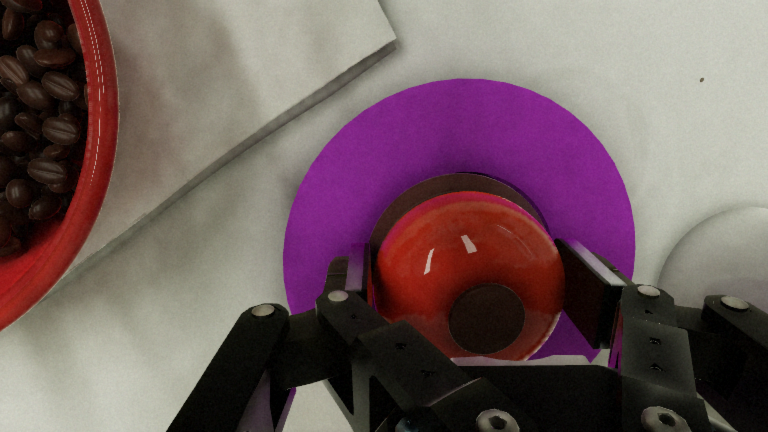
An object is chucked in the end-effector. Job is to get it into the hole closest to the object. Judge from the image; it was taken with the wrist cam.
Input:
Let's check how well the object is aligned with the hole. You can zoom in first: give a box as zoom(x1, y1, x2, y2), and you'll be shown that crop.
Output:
zoom(210, 42, 600, 432)
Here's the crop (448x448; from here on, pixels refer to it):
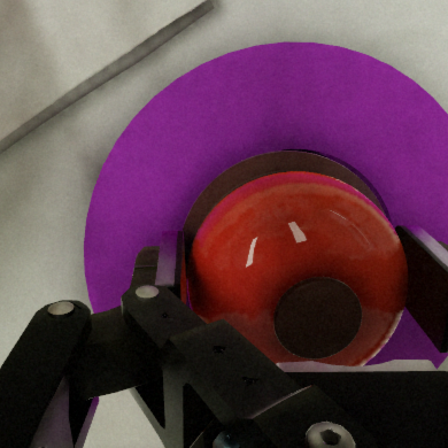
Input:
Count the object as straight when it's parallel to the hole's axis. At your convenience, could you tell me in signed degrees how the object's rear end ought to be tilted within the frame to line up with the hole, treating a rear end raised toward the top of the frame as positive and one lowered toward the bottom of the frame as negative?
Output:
+6°
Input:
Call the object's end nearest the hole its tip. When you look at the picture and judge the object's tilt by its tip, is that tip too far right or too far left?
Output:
The tip is too far right.
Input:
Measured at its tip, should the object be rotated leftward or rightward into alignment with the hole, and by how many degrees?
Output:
Leftward, 2°
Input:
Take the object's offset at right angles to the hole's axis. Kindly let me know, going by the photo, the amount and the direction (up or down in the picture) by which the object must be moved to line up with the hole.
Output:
Down, 1.1 mm
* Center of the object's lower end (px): (282, 255)
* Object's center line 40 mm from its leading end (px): (313, 311)
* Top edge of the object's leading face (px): (287, 149)
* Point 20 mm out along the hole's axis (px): (310, 271)
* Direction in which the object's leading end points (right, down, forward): [-0.04, -0.26, 0.97]
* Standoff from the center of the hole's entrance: 4.1 mm
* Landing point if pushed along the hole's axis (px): (279, 252)
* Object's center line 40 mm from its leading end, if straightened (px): (319, 295)
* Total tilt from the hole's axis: 7°
